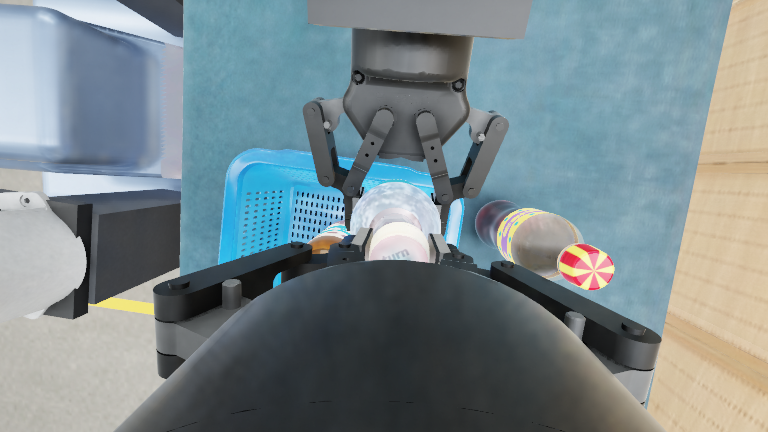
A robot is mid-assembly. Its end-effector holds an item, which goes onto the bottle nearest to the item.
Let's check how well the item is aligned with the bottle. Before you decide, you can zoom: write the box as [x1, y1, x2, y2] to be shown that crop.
[350, 200, 450, 300]
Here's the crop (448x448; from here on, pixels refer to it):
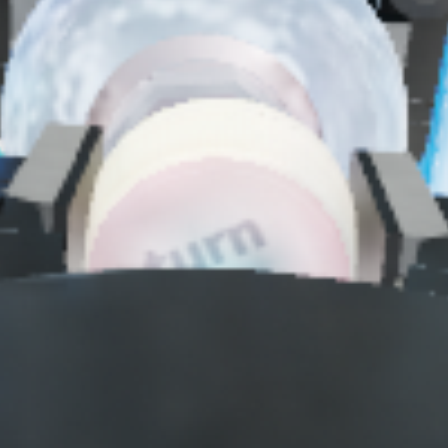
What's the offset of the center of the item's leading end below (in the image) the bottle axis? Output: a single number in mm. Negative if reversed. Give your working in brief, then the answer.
Leading end at (221, 224), bottle at (202, 181)
Gap along the axis ≈ 5.2 mm
Pushed straight on, it lands at (220, 214)
Its miss has a component of 32.2 px down in the image
Scale that way ≈ 8.15 px/mm
Offset = 32.2 / 8.15 = 4.0 mm
So: 4.0
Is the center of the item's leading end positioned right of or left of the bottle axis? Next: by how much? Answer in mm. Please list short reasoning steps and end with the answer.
Leading end at (221, 224), bottle at (202, 181)
Gap along the axis ≈ 5.2 mm
Pushed straight on, it lands at (220, 214)
Its miss has a component of 18.7 px right
Scale that way ≈ 8.31 px/mm
Offset = 18.7 / 8.31 = 2.3 mm
So: 2.3 mm right
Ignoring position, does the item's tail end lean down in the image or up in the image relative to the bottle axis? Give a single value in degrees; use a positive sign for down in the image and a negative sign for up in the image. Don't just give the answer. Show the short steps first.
Leading end at (221, 224)
10 mm back along its center line: (219, 257)
If it were straight, that would be at (222, 244)
The difference has a component of 13.4 px down in the image
At about 8.82 px/mm, that's 13.4 / 8.82 = 1.5 mm
Its tail end leans asin(1.5 / 10) = 9° that way, so its leading end points up in the image
So: 9
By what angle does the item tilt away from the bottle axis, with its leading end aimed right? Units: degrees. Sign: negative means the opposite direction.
1
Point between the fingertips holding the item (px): (220, 233)
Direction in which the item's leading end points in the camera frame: [0.06, -0.28, 0.96]
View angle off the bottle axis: 11°
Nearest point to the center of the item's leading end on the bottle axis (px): (202, 190)
